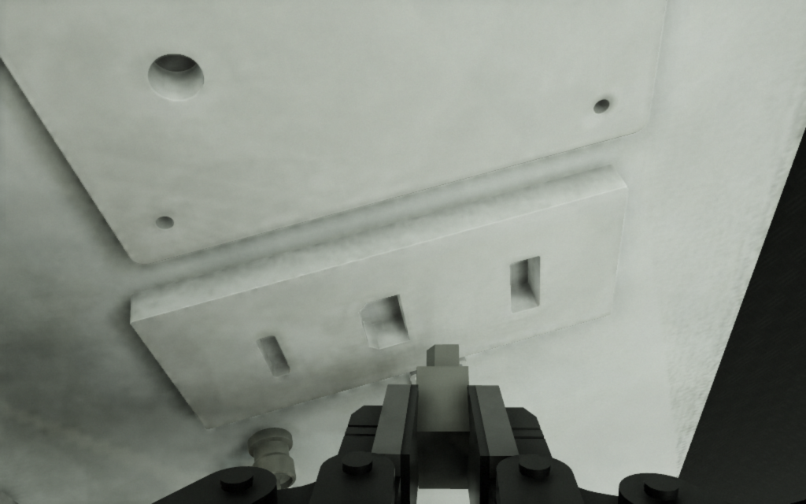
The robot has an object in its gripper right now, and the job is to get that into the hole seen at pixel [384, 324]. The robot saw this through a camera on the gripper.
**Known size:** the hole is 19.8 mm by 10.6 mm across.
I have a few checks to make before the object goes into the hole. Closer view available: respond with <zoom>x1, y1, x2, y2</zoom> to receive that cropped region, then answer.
<zoom>350, 224, 630, 504</zoom>
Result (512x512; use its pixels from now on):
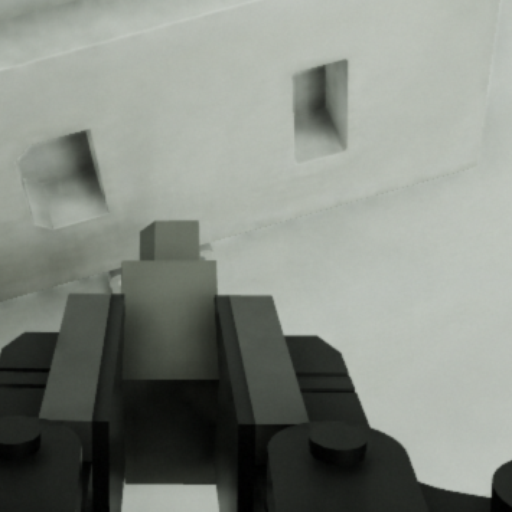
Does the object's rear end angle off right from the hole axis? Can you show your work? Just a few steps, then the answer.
Leading end at [170, 263]
20 mm back along its center line: [170, 387]
If it were straight, that would be at [214, 394]
The difference has a component of 39.7 px left
At about 8.14 px/mm, that's 39.7 / 8.14 = 4.9 mm
Its rear end leans asin(4.9 / 20) = 14° that way, so its leading end points right
Answer: no
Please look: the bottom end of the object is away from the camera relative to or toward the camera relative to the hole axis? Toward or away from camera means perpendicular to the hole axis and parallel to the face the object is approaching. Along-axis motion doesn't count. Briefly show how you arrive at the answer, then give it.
Leading end at [170, 263], hole at [62, 184]
Gap along the axis ≈ 13.1 mm
Pushed straight in, it lands at [145, 187]
Its miss has a component of 27.2 px away from the camera
Scale that way ≈ 4.26 px/mm
Offset = 27.2 / 4.26 = 6.4 mm
Answer: away
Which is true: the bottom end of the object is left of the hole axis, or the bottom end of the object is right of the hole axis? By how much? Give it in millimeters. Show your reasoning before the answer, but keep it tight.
Leading end at [170, 263], hole at [62, 184]
Gap along the axis ≈ 13.1 mm
Pushed straight in, it lands at [145, 187]
Its miss has a component of 78.0 px right
Scale that way ≈ 7.21 px/mm
Offset = 78.0 / 7.21 = 10.8 mm
Answer: right, 10.8 mm
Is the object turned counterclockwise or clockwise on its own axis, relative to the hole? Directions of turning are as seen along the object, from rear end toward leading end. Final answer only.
clockwise
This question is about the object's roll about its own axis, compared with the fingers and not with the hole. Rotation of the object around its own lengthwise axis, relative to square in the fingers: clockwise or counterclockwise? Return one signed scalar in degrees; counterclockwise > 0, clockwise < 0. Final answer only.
1
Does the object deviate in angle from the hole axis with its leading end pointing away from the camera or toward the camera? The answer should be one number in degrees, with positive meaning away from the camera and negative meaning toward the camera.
11
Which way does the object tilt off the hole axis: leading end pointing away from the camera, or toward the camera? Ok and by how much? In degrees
away, 11 degrees
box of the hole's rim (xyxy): [17, 133, 108, 227]
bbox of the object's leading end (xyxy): [140, 220, 199, 303]
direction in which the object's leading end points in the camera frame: [0.04, -0.63, 0.77]
